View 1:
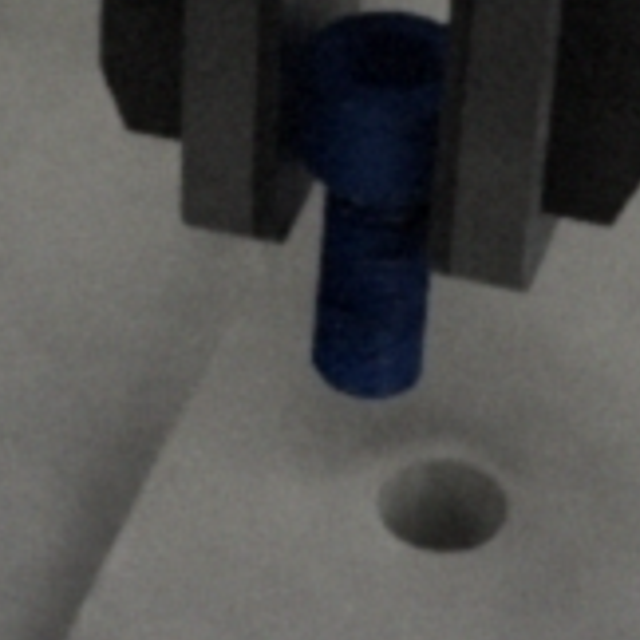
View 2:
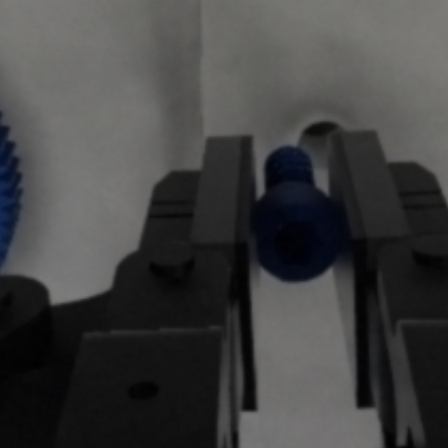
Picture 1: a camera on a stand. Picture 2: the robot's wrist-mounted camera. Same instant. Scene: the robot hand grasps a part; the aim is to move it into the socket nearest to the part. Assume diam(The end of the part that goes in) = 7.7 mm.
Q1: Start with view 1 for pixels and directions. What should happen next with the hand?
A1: Tilt the part's back end 5° nearer to the camera, pivoting on its leading end. Move the part 6.2 mm to the right and 3.0 mm nearer to the camera. Then guide it straight in.
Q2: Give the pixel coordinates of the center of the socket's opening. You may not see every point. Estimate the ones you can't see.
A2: (442, 503)
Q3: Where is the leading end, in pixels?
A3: (366, 365)
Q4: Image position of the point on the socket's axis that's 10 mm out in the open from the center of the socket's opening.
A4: (451, 401)
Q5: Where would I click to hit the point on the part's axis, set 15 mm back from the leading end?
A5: (381, 195)
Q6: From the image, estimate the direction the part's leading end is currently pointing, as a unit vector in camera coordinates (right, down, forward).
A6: [-0.09, 0.78, 0.63]
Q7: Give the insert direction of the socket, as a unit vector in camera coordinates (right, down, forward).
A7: [-0.07, 0.72, 0.69]
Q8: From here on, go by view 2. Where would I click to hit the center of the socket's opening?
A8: (324, 146)
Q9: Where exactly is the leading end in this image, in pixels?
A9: (287, 167)
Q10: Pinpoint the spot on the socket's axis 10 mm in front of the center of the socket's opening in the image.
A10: (329, 175)
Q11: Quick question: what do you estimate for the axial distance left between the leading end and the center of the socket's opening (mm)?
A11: 10.0
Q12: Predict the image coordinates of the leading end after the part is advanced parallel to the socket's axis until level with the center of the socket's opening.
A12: (284, 140)
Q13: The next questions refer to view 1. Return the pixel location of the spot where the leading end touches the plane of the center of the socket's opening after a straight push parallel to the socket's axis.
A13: (358, 466)
